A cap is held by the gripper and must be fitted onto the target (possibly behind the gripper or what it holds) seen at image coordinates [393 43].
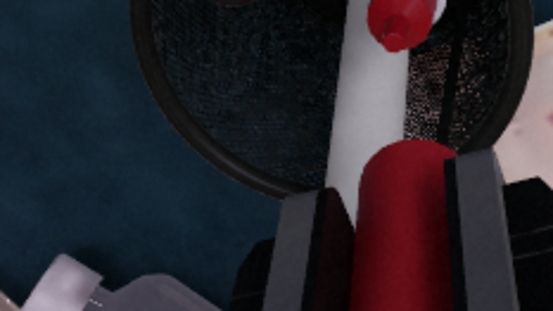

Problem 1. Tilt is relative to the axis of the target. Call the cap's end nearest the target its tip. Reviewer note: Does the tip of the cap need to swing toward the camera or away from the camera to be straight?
The tip needs to swing 2° toward the camera.
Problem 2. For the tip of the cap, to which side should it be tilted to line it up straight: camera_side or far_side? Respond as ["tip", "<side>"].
["tip", "camera_side"]
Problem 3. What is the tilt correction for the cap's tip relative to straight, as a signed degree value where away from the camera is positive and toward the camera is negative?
-2°
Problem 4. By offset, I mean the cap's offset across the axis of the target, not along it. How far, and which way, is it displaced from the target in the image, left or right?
9.9 mm right
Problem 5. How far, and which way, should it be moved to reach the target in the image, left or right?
9.9 mm left
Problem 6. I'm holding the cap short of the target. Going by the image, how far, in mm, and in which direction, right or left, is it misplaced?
9.9 mm, right
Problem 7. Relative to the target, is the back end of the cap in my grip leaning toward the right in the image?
Yes
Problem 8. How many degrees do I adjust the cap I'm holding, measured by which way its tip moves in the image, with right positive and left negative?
4°
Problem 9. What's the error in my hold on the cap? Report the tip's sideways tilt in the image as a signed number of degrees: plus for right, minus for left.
-4°
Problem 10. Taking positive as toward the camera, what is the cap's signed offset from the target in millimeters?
-6.3 mm
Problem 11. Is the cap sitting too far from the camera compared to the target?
Yes
